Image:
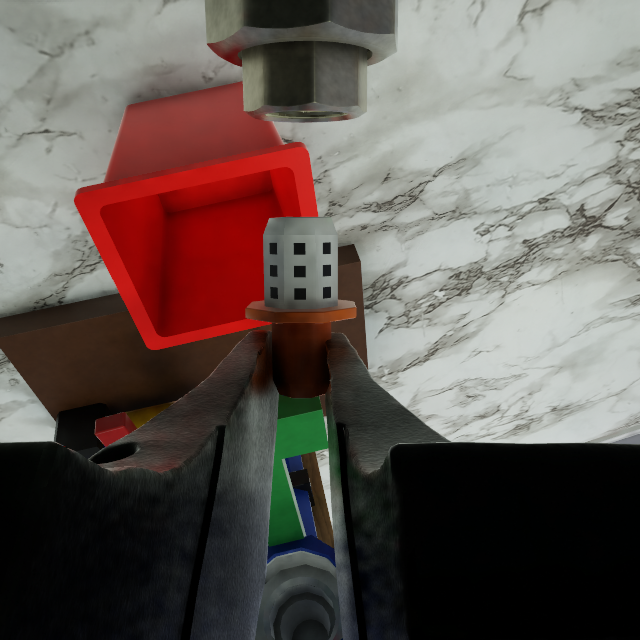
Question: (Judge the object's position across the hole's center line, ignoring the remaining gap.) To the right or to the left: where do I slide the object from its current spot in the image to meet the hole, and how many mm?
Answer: To the right, 1.7 mm
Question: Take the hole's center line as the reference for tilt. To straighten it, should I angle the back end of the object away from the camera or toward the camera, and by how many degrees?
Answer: Away from the camera, 3 degrees
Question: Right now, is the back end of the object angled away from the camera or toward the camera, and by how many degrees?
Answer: Toward the camera, 3 degrees
